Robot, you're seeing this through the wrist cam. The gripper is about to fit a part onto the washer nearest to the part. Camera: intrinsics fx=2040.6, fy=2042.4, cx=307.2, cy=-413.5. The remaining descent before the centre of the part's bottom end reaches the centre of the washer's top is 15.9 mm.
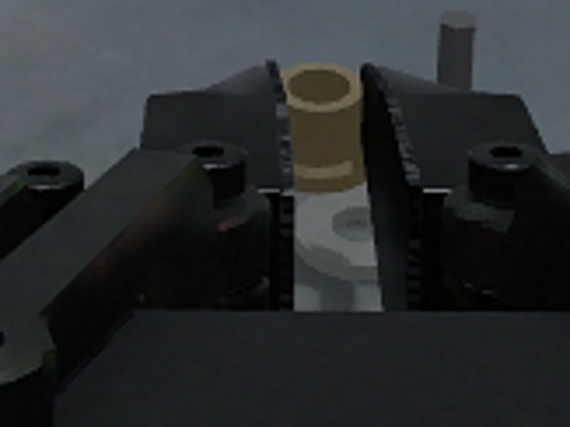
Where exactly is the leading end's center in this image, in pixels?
(317, 156)
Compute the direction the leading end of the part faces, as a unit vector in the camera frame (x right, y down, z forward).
[-0.02, 0.95, 0.32]
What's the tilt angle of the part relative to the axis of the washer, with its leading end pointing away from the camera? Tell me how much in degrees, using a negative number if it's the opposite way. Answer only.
0.6
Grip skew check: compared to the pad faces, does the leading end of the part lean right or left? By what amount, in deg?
right, 0.2°
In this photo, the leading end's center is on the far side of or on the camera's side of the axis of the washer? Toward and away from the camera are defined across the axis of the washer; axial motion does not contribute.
camera's side
